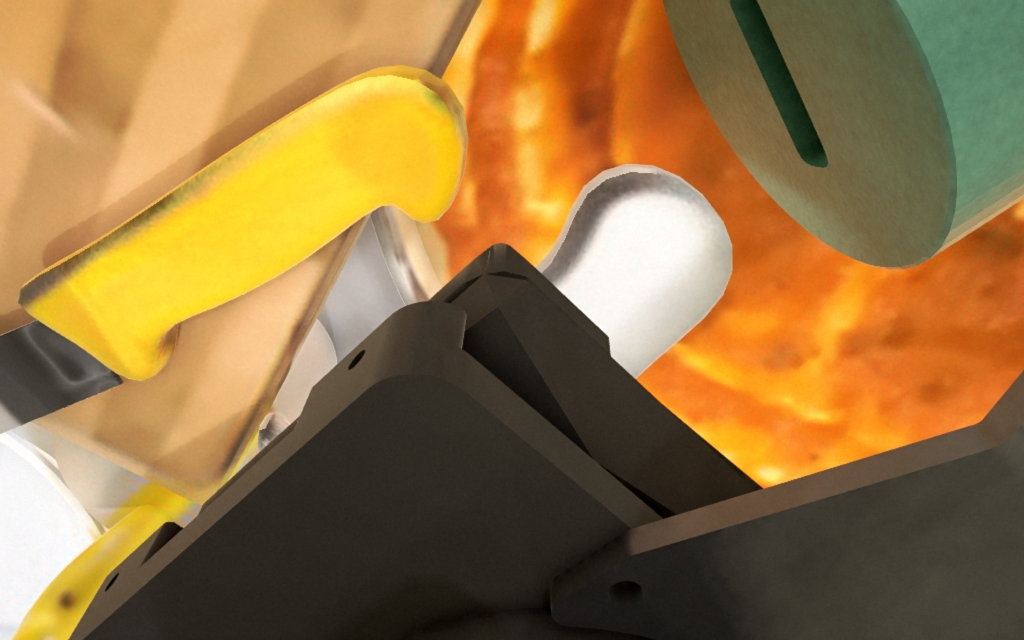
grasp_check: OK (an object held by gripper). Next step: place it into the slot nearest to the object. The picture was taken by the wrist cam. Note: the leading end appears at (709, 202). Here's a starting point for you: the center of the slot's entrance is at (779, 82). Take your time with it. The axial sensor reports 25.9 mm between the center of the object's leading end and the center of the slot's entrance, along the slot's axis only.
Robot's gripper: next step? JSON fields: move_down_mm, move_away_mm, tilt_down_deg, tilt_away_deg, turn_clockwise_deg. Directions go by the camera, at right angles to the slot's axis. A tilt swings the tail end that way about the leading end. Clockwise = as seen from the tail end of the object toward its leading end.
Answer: {"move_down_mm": -13.5, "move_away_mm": -1.7, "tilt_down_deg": -7, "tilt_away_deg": -15, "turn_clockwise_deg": 1}
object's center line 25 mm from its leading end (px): (619, 275)
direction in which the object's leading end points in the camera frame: [0.74, -0.62, -0.26]
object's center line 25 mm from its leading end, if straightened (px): (612, 265)
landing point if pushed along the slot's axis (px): (810, 137)
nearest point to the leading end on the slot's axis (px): (677, 148)
